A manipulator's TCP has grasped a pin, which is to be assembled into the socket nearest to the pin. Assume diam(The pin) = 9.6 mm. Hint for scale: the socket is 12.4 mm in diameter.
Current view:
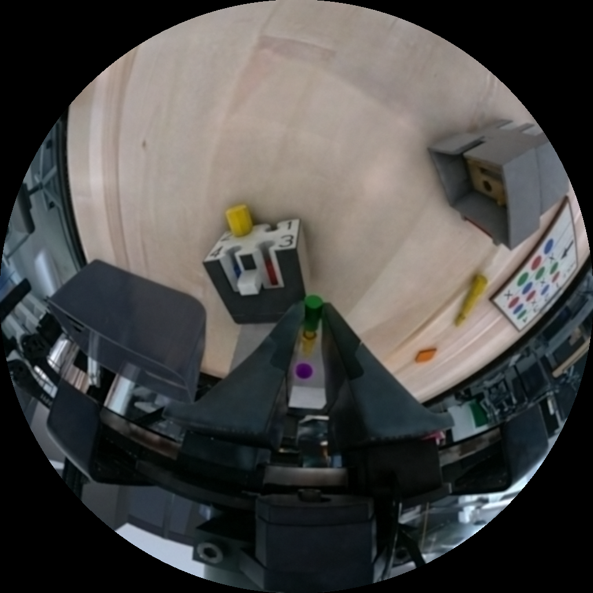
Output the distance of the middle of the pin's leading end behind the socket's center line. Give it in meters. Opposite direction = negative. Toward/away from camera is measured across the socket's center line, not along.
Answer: 0.0018

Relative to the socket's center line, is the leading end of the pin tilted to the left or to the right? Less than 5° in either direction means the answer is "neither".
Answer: neither

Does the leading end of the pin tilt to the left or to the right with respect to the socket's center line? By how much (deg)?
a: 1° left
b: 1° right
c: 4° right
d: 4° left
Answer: c

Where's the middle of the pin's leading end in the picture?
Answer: x=306, y=357

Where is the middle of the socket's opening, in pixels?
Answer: x=303, y=370

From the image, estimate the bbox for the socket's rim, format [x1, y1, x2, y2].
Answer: [295, 363, 311, 378]

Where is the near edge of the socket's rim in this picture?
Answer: x=301, y=377

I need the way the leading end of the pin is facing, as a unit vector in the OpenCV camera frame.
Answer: [-0.03, 0.73, 0.68]

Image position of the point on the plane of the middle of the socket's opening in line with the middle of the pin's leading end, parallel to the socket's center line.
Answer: x=303, y=368
